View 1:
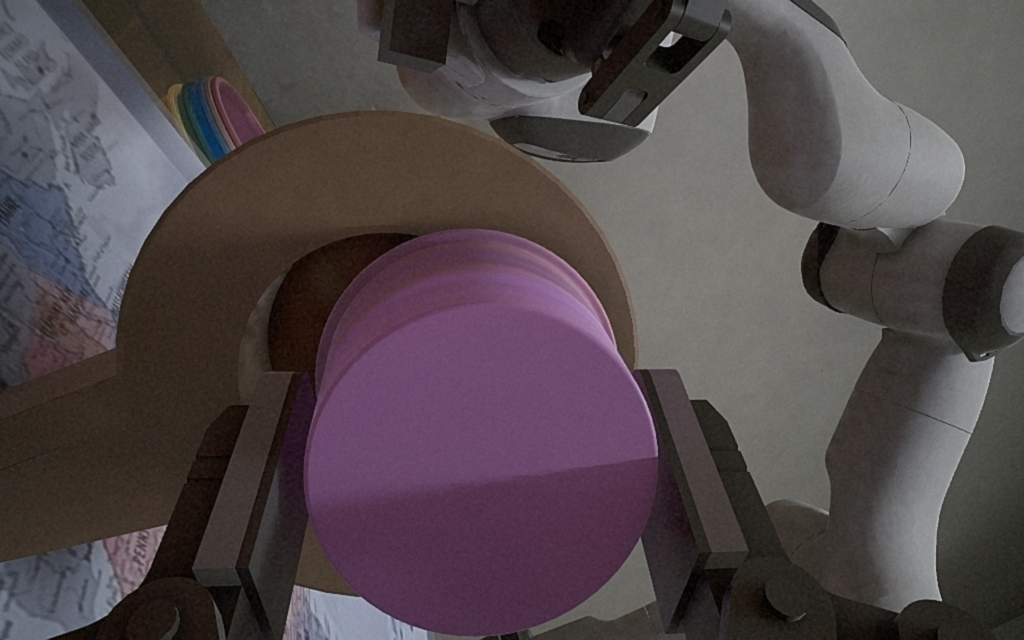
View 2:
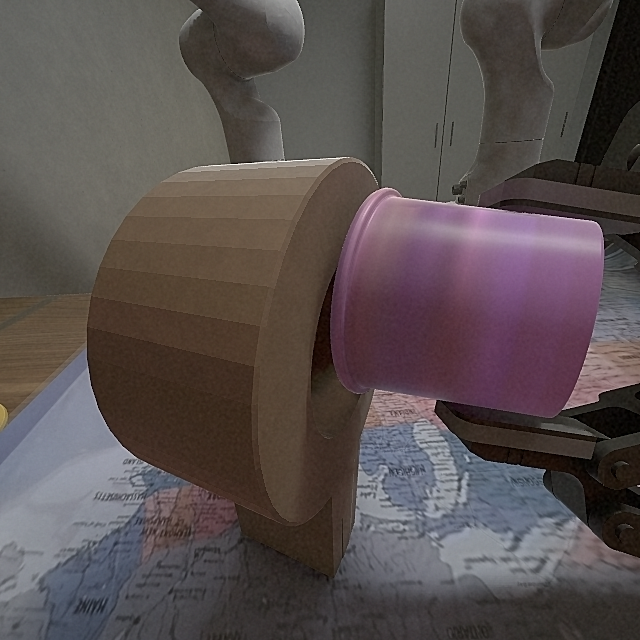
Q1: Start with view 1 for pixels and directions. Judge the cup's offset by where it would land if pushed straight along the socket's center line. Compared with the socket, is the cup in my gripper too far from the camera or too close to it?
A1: It's too close to the camera.

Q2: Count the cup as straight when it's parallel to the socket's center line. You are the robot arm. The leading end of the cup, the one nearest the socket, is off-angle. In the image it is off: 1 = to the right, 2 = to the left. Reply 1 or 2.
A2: 1

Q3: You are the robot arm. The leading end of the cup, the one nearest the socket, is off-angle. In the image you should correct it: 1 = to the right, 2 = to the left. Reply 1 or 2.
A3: 2

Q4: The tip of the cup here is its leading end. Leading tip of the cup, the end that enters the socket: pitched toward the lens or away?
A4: Away

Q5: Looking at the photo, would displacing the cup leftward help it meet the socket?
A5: Yes

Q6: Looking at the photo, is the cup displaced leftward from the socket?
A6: No

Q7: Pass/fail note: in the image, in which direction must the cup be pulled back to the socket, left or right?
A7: Left
